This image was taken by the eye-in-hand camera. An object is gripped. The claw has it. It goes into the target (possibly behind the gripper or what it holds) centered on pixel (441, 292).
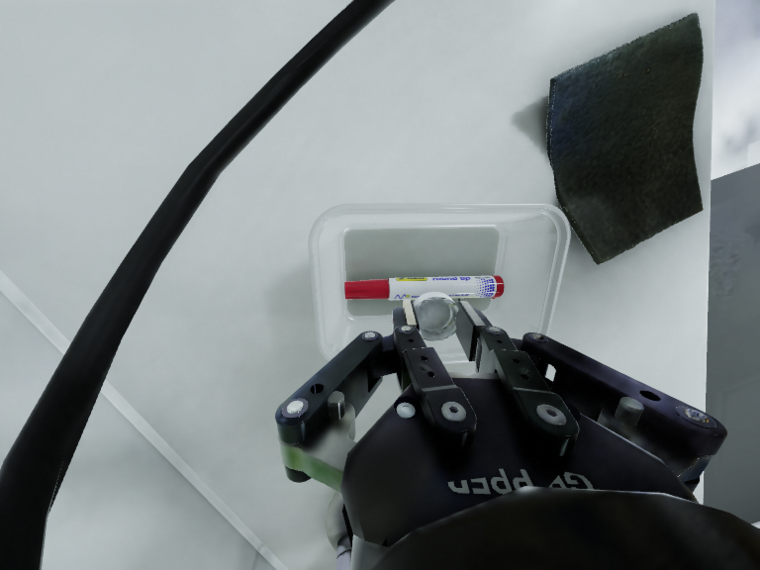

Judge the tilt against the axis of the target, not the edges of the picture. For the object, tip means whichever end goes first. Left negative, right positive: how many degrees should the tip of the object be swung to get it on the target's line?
-7°
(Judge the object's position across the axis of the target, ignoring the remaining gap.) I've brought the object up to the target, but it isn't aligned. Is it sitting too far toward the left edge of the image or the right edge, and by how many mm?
The left edge, 6.6 mm
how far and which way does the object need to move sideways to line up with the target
6.6 mm right
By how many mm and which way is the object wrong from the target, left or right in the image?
6.6 mm left
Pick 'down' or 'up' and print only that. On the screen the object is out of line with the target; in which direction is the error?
down
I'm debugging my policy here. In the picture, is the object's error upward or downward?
Downward
